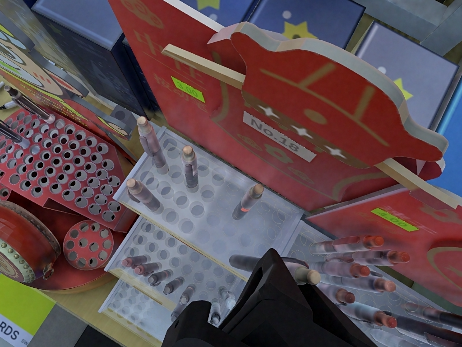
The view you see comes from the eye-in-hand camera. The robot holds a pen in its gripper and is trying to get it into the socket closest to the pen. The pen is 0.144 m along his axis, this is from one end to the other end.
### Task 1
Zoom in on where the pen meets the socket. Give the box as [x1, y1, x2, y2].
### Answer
[180, 220, 280, 320]
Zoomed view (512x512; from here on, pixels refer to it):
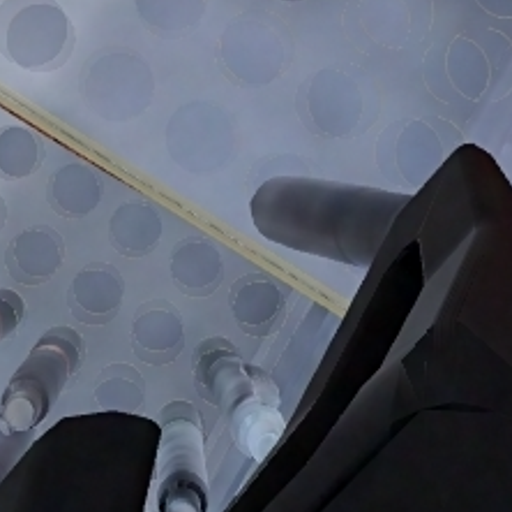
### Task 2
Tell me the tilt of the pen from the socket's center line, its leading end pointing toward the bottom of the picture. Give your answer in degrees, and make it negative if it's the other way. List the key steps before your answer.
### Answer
Leading end at (260, 204)
50 mm back along its center line: (353, 224)
If it were straight, that would be at (276, 224)
The difference has a component of 0.9 px toward the bottom of the picture
At about 7.57 px/mm, that's 0.9 / 7.57 = 0.1 mm
Its rear end leans asin(0.1 / 50) = 0° that way
Answer: 0
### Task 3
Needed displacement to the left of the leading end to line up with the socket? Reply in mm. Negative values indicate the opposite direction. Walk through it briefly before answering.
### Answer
Leading end at (260, 204), socket at (291, 192)
Gap along the axis ≈ 2.2 mm
Pushed straight in, it lands at (259, 203)
Its miss has a component of 32.2 px to the left
Scale that way ≈ 5.98 px/mm
Offset = 32.2 / 5.98 = 5.4 mm
Answer: -5.4
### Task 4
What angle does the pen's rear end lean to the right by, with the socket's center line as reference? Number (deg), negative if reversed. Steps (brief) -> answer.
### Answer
Leading end at (260, 204)
50 mm back along its center line: (353, 224)
If it were straight, that would be at (276, 224)
The difference has a component of 77.9 px to the right
At about 7.27 px/mm, that's 77.9 / 7.27 = 10.7 mm
Its rear end leans asin(10.7 / 50) = 12° that way, so its leading end points to the left
Answer: +12
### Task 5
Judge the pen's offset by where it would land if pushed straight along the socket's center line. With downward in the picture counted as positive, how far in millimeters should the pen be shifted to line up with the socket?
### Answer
-1.9 mm
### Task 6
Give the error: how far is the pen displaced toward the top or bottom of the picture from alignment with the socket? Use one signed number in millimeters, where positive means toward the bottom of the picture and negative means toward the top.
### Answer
+1.9 mm
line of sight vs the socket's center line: 4°
